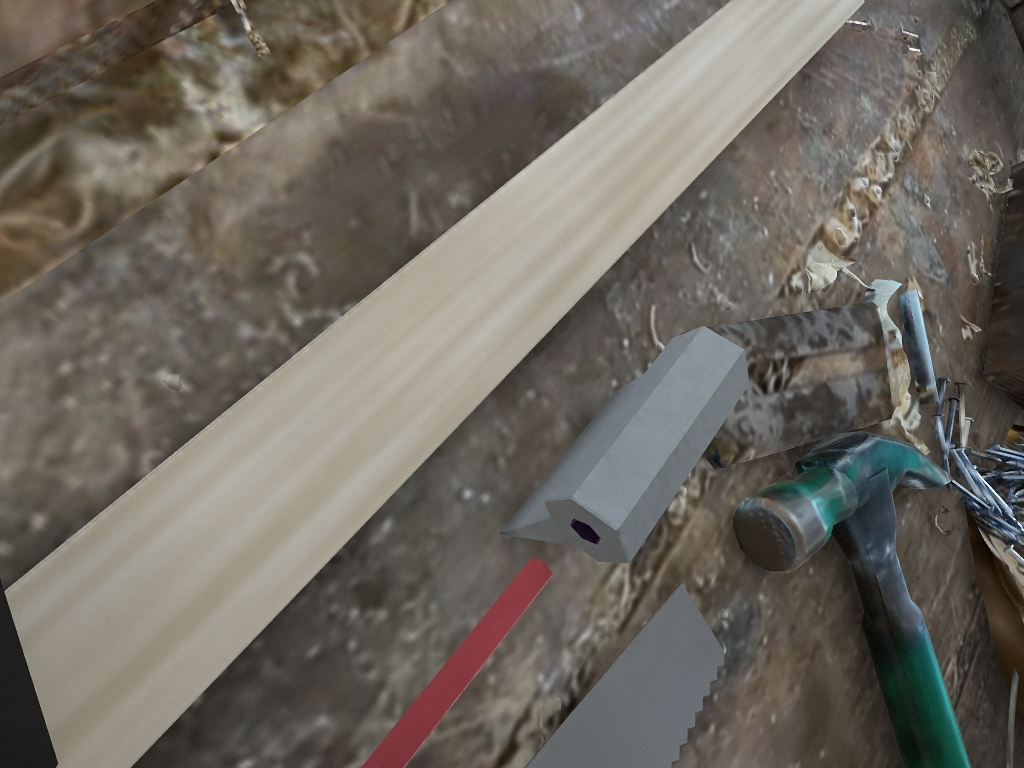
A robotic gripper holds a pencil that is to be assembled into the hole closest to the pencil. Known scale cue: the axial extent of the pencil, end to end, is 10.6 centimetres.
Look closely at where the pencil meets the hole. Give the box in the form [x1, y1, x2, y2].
[370, 440, 640, 710]
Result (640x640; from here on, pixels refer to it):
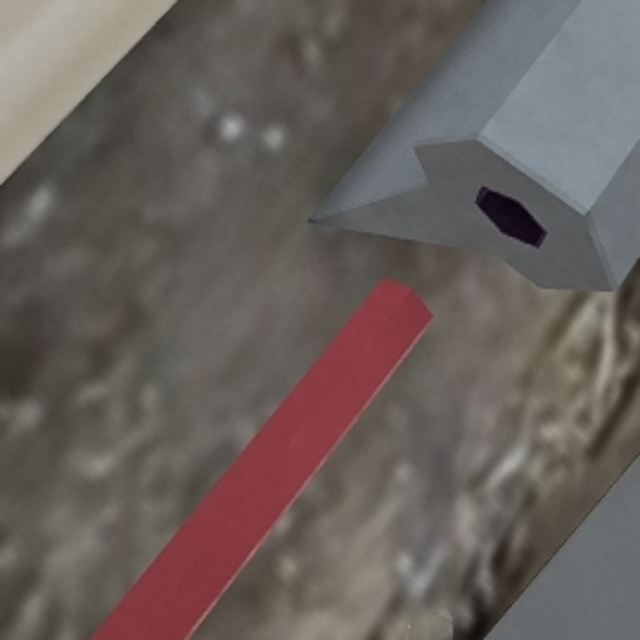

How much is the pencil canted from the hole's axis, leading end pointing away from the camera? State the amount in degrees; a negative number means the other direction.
+8

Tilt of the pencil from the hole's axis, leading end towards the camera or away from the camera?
away

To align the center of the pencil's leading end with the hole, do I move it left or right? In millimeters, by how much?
3 mm right

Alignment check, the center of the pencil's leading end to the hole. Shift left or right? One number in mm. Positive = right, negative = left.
+3

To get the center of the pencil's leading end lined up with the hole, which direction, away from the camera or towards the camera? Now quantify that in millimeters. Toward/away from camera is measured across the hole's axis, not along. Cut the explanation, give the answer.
2 mm towards

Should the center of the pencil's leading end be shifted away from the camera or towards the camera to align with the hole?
towards
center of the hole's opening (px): [510, 217]
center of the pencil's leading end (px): [404, 303]
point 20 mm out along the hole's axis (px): [375, 401]
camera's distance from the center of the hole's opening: 14.2 cm
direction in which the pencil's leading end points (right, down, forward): [0.59, -0.55, 0.59]
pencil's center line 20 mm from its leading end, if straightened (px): [258, 500]
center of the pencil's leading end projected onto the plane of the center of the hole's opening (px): [479, 203]
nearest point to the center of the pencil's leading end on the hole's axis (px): [435, 320]
